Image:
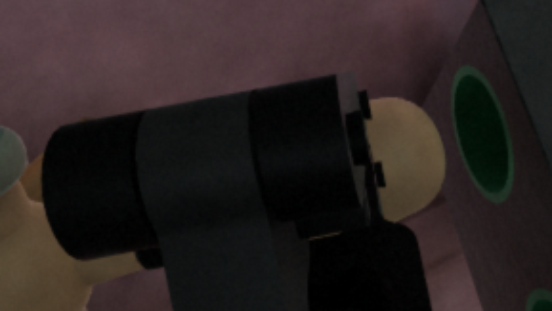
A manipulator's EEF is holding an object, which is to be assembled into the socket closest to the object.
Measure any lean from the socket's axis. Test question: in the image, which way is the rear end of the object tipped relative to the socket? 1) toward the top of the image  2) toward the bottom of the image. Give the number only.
2
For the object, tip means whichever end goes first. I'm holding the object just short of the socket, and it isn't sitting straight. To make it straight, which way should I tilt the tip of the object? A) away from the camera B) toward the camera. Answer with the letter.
A
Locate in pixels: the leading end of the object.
[437, 141]
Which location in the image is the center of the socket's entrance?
[479, 134]
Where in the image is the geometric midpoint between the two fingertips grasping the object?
[333, 179]
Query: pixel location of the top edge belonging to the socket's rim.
[464, 75]
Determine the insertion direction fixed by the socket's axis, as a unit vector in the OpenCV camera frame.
[0.94, -0.20, 0.27]
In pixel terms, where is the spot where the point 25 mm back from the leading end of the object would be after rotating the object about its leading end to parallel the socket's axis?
[349, 163]
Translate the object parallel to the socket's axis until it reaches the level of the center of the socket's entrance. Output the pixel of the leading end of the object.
[478, 131]
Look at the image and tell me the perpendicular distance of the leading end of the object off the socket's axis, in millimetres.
0.7
